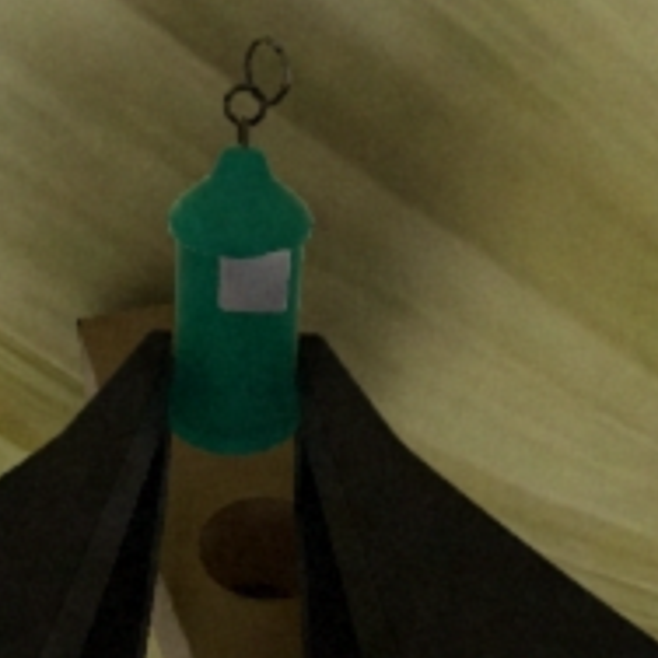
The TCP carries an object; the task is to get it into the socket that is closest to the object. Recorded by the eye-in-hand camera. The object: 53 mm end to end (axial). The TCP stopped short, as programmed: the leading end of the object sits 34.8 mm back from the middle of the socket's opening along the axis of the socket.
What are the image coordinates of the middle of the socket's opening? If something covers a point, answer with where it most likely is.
x=266, y=547
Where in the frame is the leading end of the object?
x=233, y=414
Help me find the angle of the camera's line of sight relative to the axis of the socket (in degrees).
34.1
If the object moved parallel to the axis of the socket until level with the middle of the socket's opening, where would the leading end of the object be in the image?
x=226, y=548
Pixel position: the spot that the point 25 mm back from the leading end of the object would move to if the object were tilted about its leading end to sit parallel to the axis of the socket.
x=239, y=273
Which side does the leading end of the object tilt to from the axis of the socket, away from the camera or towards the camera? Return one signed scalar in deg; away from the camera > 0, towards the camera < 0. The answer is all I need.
-8.2
